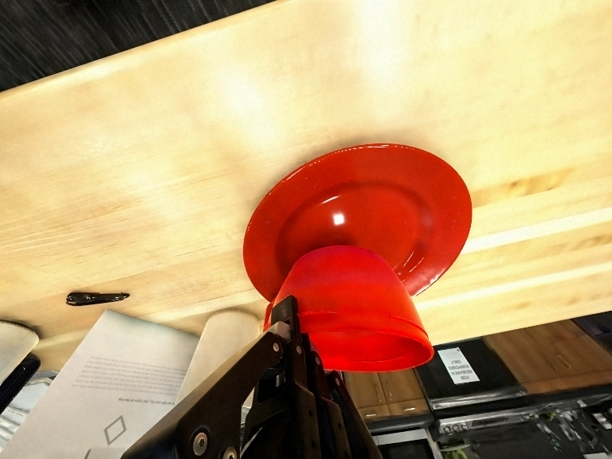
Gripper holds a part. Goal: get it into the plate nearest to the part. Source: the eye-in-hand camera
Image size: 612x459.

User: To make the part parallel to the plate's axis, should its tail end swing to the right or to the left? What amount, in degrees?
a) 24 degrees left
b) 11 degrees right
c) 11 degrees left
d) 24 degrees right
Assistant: b
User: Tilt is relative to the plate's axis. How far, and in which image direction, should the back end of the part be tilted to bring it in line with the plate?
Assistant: 11° to the right
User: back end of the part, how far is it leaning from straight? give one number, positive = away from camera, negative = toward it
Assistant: +7°
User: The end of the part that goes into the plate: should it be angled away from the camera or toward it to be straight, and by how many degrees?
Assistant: Away from the camera, 7°
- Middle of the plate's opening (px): (356, 259)
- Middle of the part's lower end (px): (338, 272)
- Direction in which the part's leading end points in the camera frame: [0.06, -0.73, 0.68]
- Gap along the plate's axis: 15 mm
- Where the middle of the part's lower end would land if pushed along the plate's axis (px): (335, 262)
